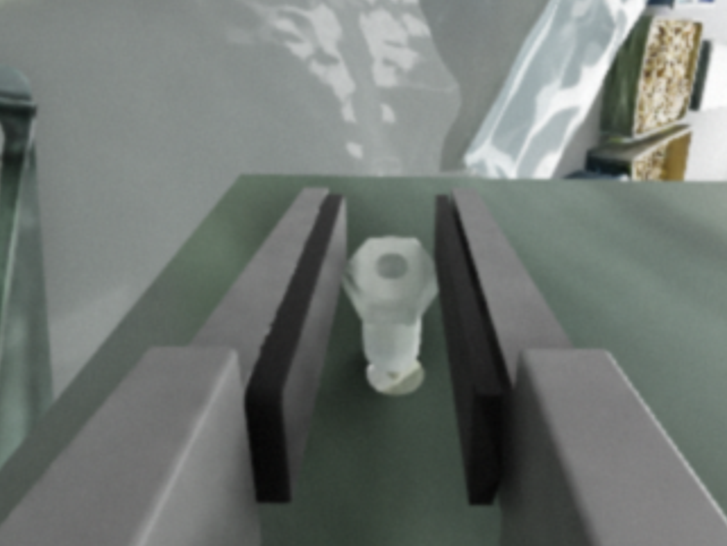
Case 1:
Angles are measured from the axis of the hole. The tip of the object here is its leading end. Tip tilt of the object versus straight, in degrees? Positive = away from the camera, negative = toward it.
+14°
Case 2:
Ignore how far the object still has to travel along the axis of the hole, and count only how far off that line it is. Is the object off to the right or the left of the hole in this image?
The left
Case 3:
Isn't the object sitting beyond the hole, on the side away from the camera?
Yes
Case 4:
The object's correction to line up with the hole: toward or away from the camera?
Toward
